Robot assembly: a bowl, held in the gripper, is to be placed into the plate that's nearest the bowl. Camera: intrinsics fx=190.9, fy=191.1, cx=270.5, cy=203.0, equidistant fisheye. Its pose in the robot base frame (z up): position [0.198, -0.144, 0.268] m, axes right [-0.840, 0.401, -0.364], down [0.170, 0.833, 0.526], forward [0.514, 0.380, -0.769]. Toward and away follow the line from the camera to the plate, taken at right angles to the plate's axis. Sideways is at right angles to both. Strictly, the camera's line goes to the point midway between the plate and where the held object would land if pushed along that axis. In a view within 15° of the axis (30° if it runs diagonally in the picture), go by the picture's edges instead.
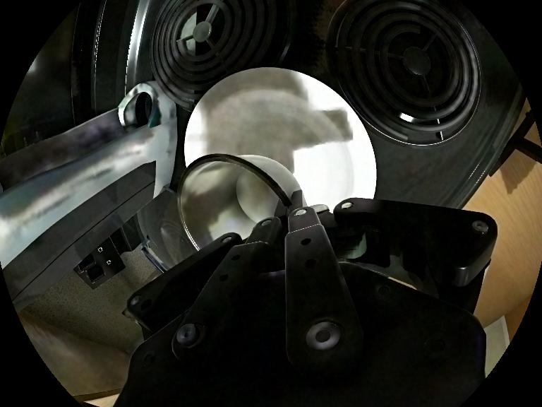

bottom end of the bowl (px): (265, 196)
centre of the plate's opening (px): (261, 179)
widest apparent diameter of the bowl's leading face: 74 px
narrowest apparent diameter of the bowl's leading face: 61 px
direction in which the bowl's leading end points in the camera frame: [0.41, -0.41, 0.82]
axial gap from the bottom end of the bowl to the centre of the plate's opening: 36.0 mm
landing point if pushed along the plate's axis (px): (278, 180)
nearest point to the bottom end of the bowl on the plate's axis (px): (246, 195)
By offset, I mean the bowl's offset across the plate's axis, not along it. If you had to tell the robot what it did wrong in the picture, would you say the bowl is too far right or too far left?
I'd say it's too far right.
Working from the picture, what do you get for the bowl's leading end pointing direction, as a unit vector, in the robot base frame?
[0.01, 0.13, -0.99]
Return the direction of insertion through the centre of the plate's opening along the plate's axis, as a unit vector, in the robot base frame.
[0.00, 0.00, -1.00]
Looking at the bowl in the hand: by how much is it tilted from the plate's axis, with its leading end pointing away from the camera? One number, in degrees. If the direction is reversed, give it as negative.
4
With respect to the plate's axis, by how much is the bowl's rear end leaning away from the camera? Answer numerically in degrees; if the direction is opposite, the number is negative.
-4
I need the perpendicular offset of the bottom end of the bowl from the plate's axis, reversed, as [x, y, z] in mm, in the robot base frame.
[19.4, -5.9, 0.0]
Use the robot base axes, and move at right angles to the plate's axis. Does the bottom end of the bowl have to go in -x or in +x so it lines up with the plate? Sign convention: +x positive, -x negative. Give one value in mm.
19.4
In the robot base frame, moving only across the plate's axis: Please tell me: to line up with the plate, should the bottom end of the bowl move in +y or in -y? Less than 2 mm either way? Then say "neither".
-y
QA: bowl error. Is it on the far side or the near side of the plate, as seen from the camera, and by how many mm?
Near side, 14.1 mm
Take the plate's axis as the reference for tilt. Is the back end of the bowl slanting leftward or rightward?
It slants leftward.
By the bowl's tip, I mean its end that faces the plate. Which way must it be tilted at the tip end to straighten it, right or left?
left
